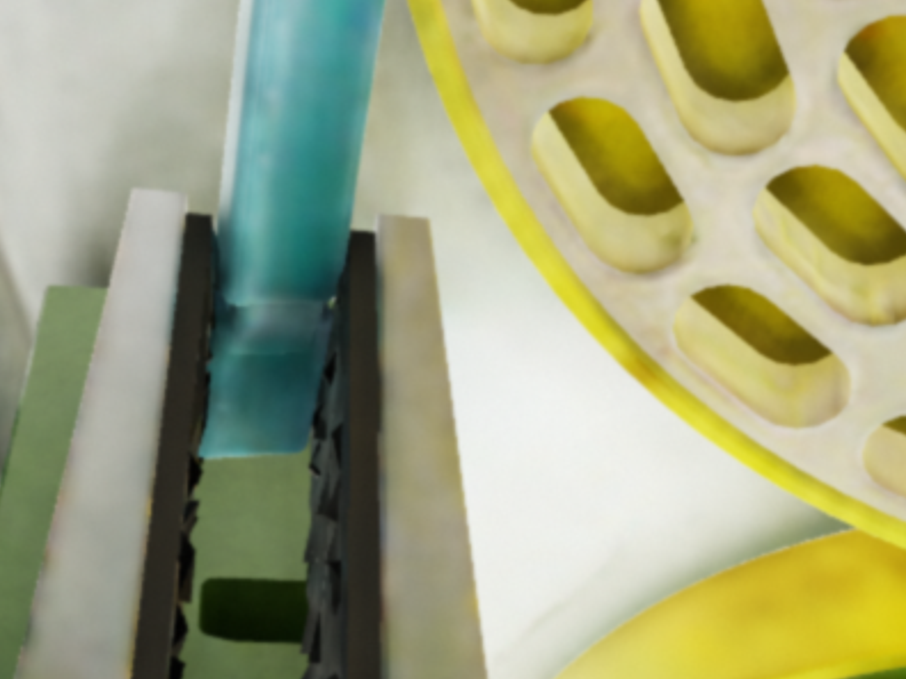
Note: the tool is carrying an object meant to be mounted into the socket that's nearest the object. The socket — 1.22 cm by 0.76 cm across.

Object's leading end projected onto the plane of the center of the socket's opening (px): (235, 609)
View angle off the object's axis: 51°
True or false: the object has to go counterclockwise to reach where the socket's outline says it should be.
False.
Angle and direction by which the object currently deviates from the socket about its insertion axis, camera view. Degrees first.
12° counterclockwise
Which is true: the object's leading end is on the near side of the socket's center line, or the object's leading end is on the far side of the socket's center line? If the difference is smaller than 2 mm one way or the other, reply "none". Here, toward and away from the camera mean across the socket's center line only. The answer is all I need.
none
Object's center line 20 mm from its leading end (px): (273, 234)
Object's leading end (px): (245, 441)
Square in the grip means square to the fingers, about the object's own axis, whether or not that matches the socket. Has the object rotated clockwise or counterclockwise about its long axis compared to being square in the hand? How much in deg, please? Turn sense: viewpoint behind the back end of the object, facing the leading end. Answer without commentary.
13° counterclockwise
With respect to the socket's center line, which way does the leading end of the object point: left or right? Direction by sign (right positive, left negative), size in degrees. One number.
-4
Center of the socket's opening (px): (268, 610)
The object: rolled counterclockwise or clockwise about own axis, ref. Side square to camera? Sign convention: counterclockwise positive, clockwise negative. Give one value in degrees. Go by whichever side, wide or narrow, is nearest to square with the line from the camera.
+15
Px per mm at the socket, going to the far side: 8.3
